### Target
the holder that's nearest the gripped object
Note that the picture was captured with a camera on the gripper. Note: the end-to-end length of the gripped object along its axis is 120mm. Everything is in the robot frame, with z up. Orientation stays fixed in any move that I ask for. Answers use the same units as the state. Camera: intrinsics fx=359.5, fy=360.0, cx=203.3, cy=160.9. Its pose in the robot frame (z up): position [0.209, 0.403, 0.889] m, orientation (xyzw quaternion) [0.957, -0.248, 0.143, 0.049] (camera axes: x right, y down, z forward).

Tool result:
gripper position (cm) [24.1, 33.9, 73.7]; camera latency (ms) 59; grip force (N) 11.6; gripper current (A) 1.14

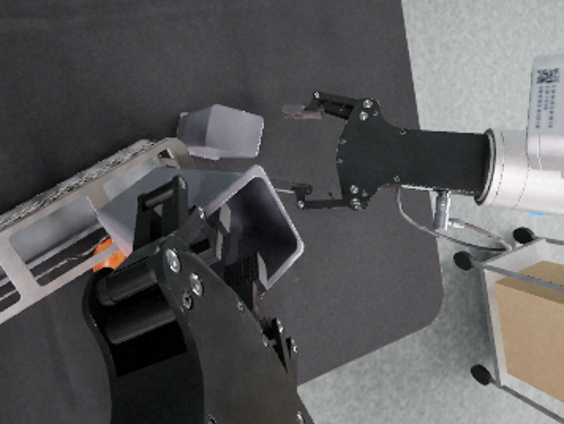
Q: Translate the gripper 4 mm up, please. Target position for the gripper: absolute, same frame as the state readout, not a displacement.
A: [24.1, 33.9, 74.1]
